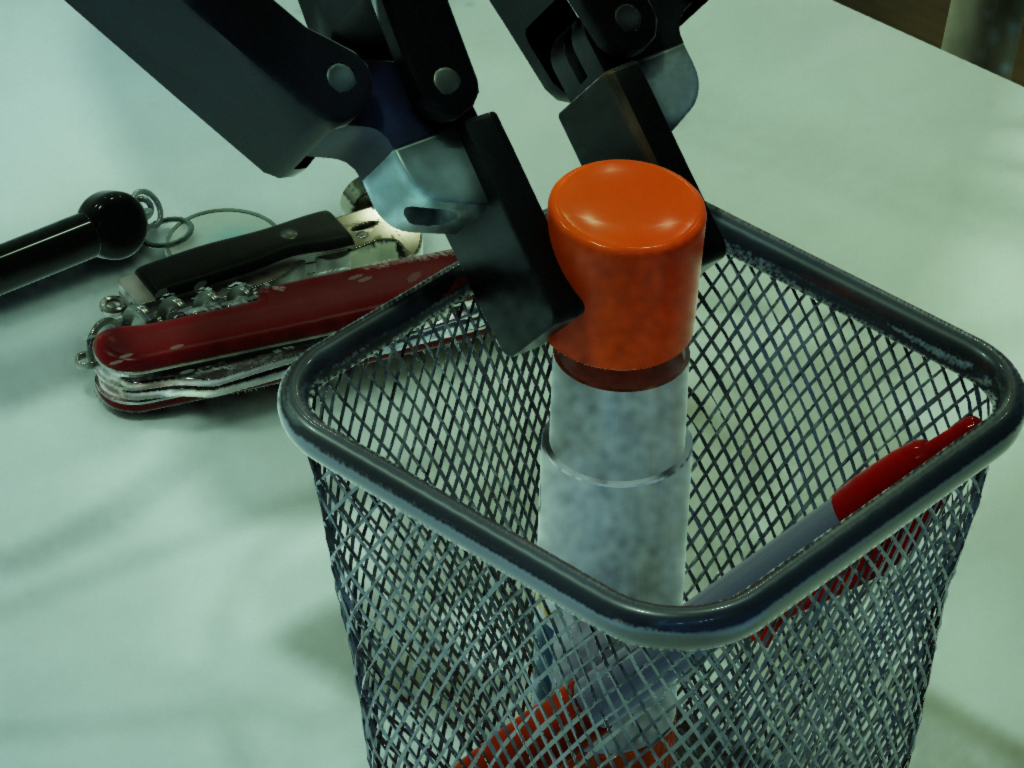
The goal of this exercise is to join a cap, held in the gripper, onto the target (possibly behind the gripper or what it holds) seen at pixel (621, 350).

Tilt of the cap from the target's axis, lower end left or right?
Left
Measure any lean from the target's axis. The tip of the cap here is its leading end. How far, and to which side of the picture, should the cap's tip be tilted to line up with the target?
2.9° to the right
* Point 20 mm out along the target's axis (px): [626, 254]
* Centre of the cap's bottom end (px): [615, 321]
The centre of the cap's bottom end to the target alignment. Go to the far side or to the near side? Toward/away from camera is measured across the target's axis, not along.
Near side
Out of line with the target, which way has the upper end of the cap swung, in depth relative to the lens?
Toward the lens
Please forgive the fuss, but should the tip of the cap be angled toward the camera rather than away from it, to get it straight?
Yes
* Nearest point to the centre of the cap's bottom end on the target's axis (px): [622, 325]
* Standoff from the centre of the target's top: 5.4 mm
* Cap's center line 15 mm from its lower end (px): [622, 252]
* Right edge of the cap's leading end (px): [694, 328]
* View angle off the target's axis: 54.4°
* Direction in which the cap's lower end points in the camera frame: [-0.07, 0.78, 0.63]
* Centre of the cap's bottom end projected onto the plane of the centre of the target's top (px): [613, 347]
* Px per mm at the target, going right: 5.8
